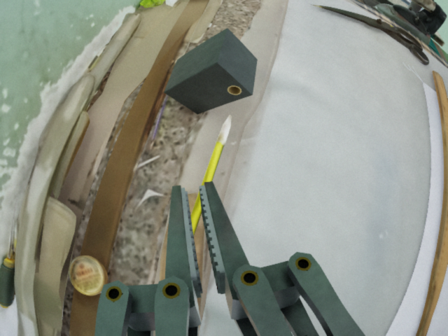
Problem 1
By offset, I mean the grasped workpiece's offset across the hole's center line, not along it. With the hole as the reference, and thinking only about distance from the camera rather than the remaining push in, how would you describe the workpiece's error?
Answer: Closer to the camera than the target

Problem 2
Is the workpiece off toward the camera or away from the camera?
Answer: toward the camera

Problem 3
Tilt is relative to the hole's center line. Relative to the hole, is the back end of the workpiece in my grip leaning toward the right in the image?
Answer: No

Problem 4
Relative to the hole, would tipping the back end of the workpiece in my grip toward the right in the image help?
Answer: Yes
